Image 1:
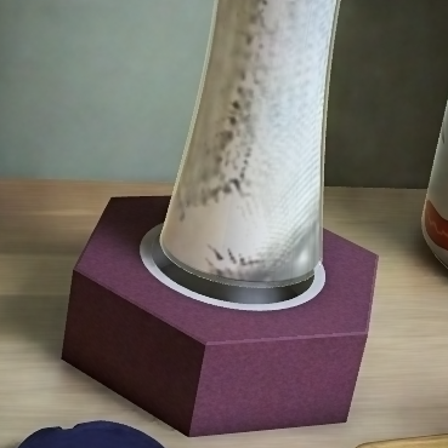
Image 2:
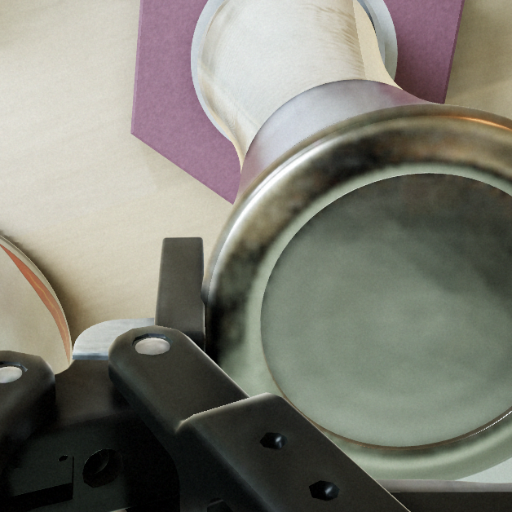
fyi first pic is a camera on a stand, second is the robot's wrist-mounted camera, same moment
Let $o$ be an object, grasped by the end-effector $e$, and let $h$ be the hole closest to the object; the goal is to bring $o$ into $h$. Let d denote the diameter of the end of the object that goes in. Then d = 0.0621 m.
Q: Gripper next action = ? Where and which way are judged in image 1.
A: Tilt the object's back end 2 degrees right and 3 degrees towards the camera, pivoting on its leading end. Move the object 2.2 mm left and 1.2 mm towards the camera. Then slide it straight in.

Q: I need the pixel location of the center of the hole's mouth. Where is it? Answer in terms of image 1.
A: (233, 260)

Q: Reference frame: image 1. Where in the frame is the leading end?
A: (240, 251)

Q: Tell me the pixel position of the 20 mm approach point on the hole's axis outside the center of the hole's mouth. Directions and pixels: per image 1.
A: (242, 214)

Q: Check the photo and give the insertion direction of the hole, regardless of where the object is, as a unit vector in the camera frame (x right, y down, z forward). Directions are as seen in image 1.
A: [-0.17, 0.86, 0.47]

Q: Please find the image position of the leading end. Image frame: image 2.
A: (287, 65)

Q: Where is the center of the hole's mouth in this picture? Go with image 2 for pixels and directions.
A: (293, 60)

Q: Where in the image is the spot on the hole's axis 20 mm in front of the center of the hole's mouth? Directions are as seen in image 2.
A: (297, 69)

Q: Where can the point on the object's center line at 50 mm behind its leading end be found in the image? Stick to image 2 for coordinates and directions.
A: (305, 100)

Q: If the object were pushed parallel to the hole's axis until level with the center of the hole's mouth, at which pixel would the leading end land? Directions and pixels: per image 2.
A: (286, 63)

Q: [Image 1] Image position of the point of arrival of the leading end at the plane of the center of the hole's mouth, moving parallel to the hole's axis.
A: (239, 260)

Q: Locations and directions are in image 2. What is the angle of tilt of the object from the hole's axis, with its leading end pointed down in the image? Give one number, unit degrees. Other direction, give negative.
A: -3

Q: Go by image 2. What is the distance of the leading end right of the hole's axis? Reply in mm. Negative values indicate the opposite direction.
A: -2.2

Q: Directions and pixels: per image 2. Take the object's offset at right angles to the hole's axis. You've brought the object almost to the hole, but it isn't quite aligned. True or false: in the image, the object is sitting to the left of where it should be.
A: True
